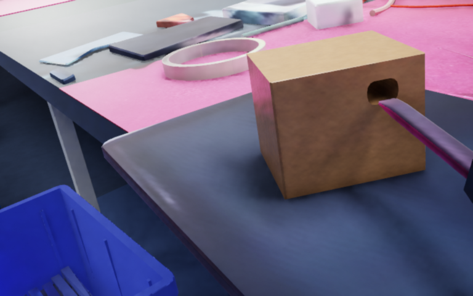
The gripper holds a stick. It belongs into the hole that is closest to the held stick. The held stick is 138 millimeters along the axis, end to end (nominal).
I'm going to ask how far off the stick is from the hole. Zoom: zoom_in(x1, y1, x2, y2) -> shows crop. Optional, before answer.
zoom_in(360, 50, 460, 150)
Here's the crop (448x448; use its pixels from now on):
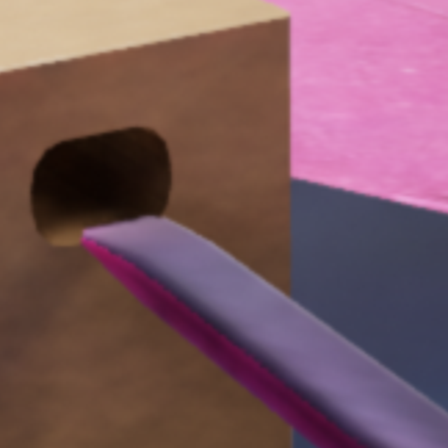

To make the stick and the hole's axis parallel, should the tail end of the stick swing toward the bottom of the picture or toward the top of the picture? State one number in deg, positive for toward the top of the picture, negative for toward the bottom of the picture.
2

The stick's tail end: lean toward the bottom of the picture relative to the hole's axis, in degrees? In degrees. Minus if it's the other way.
2

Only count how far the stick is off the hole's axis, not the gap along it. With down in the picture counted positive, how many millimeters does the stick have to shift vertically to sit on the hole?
-1.9 mm

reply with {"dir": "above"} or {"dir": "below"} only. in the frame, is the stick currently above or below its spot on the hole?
{"dir": "below"}

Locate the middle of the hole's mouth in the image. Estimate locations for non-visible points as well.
(101, 187)

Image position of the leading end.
(117, 226)

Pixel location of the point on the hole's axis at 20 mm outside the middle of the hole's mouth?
(211, 260)

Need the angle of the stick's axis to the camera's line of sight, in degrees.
31°

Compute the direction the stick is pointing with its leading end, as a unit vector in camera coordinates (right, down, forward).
[-0.15, -0.40, 0.90]

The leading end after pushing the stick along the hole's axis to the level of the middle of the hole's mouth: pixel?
(92, 209)
